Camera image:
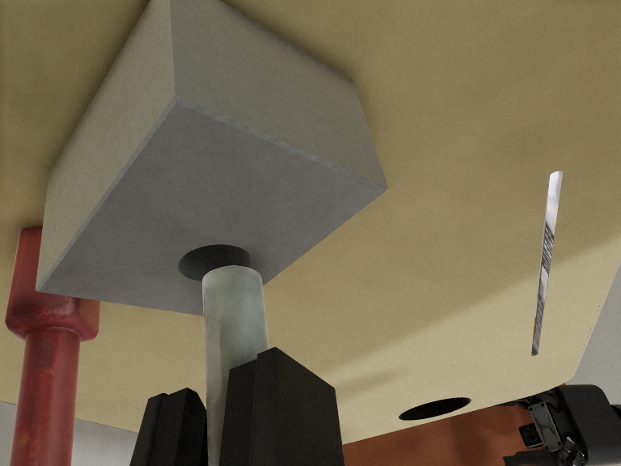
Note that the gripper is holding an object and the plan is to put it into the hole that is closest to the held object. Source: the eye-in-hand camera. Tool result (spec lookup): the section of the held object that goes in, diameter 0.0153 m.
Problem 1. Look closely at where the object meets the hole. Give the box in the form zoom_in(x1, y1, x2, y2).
zoom_in(150, 250, 320, 420)
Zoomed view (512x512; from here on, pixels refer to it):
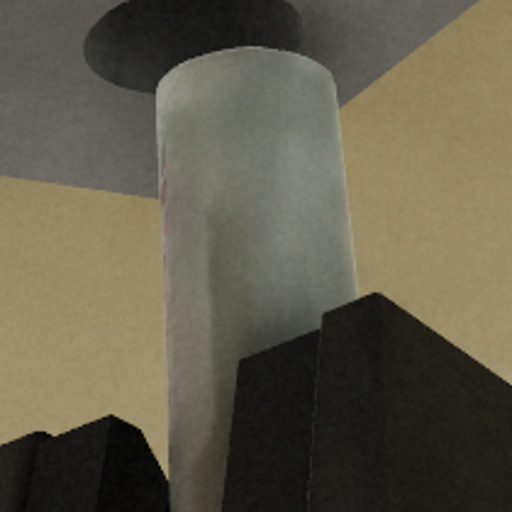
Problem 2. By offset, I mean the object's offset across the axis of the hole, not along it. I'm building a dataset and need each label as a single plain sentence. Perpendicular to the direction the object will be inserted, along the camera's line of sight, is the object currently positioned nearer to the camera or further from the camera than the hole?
It is positioned further from the camera.
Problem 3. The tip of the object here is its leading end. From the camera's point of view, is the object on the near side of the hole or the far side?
The far side.
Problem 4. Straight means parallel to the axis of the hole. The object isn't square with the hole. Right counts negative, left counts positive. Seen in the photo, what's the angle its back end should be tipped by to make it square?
-2.6°
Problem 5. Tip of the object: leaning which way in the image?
Right
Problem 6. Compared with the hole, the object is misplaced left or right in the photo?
Right
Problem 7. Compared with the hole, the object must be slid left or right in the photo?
Left
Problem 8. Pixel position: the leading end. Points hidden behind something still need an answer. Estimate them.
[245, 75]
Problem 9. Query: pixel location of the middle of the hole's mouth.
[195, 42]
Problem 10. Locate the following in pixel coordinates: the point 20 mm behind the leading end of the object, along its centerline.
[258, 300]
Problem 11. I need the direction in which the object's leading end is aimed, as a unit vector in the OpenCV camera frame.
[-0.13, -0.84, 0.53]
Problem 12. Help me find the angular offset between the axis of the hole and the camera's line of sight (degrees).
59.8 degrees
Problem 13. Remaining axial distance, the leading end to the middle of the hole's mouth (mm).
3 mm
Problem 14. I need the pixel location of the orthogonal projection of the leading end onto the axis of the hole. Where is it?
[198, 69]
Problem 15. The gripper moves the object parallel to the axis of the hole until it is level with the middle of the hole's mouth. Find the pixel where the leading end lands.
[242, 49]
